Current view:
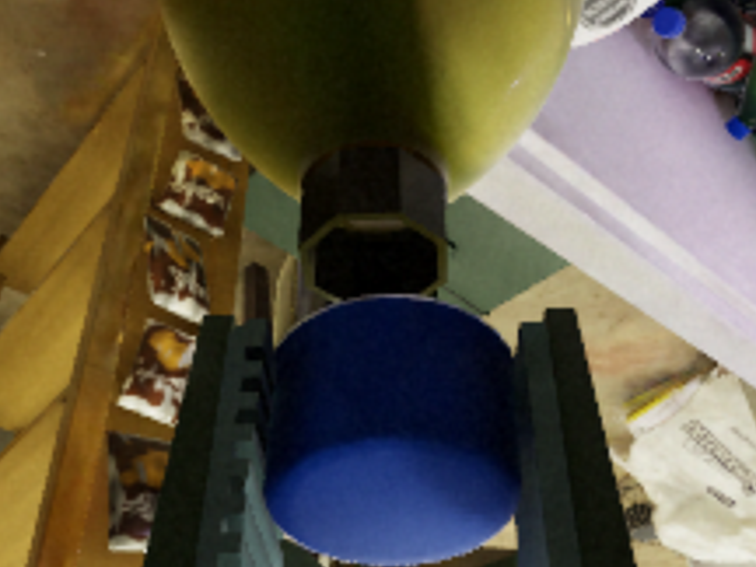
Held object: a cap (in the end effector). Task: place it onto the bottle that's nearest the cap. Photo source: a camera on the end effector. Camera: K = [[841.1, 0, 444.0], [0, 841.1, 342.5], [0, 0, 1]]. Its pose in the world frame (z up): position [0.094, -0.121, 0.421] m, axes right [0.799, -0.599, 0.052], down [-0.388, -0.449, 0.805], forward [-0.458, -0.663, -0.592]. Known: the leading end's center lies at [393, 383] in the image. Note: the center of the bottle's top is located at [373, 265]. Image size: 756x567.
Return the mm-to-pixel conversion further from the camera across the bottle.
4.1
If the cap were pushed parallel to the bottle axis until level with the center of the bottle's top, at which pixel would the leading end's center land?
[390, 206]
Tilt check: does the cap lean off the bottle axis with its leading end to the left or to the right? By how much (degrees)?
1 degree right
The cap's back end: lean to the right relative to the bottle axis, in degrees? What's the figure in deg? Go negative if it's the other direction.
-1
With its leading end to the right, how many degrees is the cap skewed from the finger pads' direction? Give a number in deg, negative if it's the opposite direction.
0
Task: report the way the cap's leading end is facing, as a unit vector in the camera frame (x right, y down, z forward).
[-0.04, -0.73, 0.68]
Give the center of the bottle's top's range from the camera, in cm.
13.7 cm
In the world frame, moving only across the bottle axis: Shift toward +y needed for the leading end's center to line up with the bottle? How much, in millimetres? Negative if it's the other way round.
-8
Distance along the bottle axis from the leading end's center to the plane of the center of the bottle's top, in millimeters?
32 mm
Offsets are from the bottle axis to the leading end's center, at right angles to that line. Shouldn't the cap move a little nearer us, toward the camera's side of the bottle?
No
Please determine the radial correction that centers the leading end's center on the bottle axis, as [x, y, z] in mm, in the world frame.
[-10.6, -8.4, 0.0]
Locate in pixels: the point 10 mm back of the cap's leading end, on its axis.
[393, 447]
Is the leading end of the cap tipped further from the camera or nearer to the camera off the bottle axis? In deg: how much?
6 degrees further
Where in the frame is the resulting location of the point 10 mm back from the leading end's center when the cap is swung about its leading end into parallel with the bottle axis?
[395, 452]
